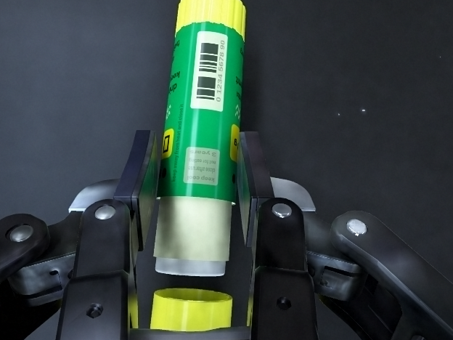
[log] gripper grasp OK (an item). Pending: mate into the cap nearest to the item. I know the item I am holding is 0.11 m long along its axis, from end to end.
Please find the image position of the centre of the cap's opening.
(193, 294)
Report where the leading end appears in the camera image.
(190, 273)
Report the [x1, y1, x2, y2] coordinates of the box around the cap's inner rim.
[158, 288, 227, 301]
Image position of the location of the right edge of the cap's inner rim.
(228, 296)
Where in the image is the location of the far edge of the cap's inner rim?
(193, 289)
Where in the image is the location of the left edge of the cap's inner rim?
(158, 292)
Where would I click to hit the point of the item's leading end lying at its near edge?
(189, 275)
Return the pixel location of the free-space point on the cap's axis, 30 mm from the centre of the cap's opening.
(200, 216)
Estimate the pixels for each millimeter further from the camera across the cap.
0.4
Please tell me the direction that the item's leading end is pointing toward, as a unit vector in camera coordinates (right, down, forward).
[-0.06, 0.95, -0.31]
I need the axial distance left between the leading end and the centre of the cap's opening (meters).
0.009
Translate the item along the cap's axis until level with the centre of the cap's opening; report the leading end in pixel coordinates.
(187, 301)
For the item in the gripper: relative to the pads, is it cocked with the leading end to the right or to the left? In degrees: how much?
4° left
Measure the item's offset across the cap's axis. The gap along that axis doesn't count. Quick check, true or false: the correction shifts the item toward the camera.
False
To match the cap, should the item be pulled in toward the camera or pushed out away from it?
Pushed out
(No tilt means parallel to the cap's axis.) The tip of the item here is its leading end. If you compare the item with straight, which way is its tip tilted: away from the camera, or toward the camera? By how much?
Toward the camera, 2 degrees
